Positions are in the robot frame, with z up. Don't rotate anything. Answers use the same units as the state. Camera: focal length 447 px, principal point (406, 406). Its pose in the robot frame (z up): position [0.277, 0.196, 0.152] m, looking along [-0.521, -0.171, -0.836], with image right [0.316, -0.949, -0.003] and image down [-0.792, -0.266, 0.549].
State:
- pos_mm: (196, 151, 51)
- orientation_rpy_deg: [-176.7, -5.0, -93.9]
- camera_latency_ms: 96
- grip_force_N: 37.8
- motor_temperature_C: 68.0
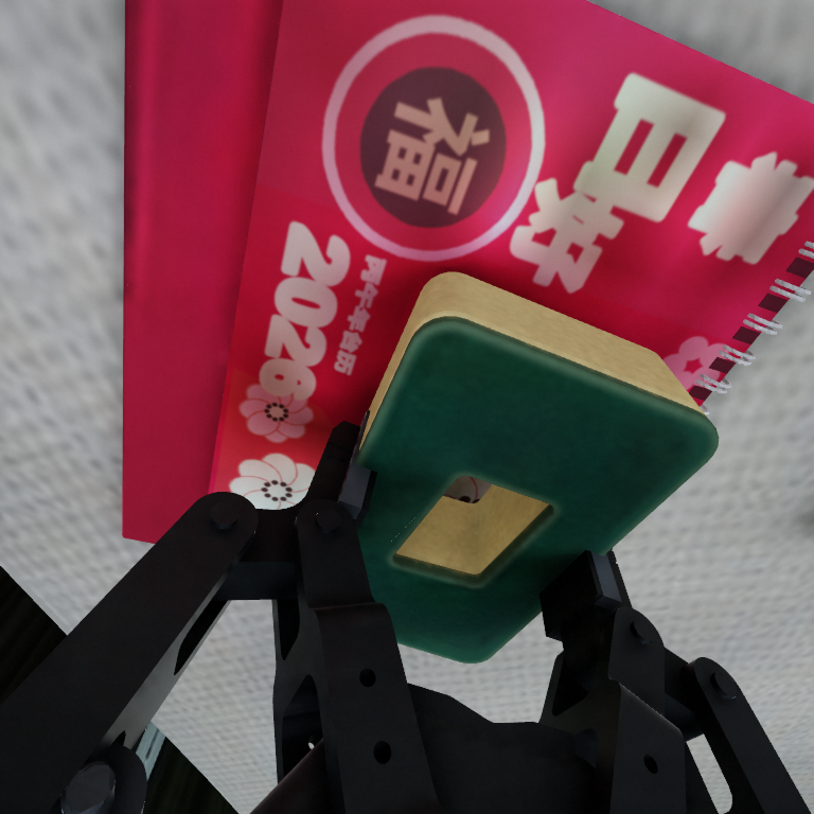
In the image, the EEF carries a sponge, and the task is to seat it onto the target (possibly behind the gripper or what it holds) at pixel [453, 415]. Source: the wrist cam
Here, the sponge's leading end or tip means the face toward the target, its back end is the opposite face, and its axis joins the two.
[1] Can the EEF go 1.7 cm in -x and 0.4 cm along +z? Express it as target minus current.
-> (-17, 0, 4)
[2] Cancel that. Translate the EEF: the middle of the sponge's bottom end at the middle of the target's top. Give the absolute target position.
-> (205, 156, 40)
